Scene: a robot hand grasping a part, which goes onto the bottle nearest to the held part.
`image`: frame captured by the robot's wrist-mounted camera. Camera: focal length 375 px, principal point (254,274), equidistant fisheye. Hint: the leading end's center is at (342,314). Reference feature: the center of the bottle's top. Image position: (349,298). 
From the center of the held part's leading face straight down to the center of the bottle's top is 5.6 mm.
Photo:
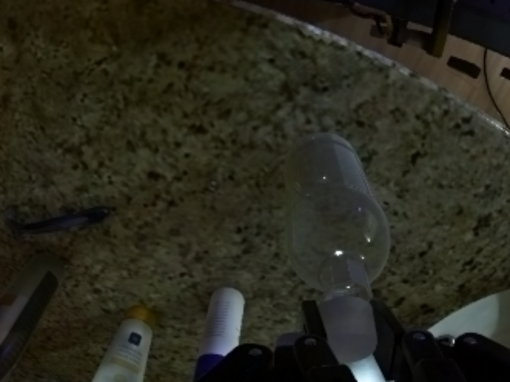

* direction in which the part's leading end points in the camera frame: [0.03, -0.75, 0.66]
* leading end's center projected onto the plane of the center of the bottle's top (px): (341,306)

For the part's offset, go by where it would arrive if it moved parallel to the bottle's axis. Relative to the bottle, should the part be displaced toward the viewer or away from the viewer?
Toward the viewer

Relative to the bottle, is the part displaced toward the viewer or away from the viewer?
Away from the viewer

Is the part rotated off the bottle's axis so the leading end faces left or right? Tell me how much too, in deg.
1° right

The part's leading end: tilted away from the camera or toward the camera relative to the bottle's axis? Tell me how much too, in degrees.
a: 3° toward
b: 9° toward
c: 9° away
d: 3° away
b

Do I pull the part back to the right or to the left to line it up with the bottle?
right
